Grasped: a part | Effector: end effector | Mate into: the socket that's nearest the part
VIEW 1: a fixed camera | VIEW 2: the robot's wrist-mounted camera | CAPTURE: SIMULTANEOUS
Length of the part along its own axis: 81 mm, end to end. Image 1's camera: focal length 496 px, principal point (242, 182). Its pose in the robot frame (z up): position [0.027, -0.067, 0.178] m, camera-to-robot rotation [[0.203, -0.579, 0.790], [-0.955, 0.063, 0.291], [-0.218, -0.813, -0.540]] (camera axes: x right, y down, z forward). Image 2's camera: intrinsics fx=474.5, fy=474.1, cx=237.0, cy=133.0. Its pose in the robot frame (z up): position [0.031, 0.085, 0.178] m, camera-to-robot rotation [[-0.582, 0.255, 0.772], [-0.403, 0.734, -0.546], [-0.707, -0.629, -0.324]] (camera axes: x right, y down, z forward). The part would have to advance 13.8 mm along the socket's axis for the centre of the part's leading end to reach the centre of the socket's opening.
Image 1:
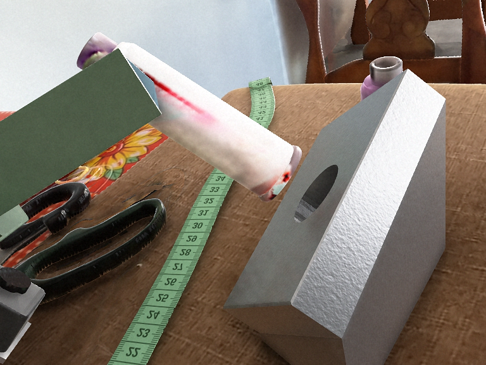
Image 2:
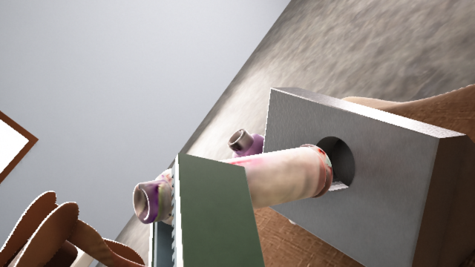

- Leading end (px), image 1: (283, 175)
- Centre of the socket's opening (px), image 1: (315, 193)
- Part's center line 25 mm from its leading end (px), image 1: (226, 137)
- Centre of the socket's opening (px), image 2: (332, 164)
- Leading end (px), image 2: (312, 170)
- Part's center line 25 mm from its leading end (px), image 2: (268, 178)
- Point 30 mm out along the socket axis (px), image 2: (282, 171)
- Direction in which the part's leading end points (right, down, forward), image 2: [0.80, -0.07, 0.60]
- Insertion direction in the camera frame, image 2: [0.81, -0.06, 0.58]
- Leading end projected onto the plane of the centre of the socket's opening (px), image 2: (334, 167)
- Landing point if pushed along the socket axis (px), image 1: (312, 197)
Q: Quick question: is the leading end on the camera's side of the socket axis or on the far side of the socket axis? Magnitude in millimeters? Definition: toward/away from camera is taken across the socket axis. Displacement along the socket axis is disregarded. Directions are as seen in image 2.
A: 1 mm to the camera's side
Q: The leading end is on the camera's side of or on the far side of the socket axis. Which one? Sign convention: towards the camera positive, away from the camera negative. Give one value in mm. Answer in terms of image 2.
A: 1
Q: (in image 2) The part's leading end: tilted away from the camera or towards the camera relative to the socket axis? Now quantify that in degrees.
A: 1 deg away
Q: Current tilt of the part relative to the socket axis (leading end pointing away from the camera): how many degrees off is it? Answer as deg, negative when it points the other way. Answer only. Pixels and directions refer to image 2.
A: 1
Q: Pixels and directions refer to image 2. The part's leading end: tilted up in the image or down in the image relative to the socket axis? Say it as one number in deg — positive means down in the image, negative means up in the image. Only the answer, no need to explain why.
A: -1
